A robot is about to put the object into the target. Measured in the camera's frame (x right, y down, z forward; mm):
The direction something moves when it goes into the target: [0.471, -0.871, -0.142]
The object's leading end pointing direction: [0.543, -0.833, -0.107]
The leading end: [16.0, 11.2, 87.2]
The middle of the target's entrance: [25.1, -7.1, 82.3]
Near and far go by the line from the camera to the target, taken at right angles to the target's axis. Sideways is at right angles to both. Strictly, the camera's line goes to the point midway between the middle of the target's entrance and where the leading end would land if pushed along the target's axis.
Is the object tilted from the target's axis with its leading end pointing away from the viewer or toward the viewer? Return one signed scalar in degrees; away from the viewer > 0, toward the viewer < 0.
3

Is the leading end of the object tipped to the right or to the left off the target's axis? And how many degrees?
4° right

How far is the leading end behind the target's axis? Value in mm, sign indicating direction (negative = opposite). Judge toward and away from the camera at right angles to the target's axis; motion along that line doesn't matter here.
2

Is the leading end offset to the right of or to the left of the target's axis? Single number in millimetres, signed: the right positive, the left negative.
0
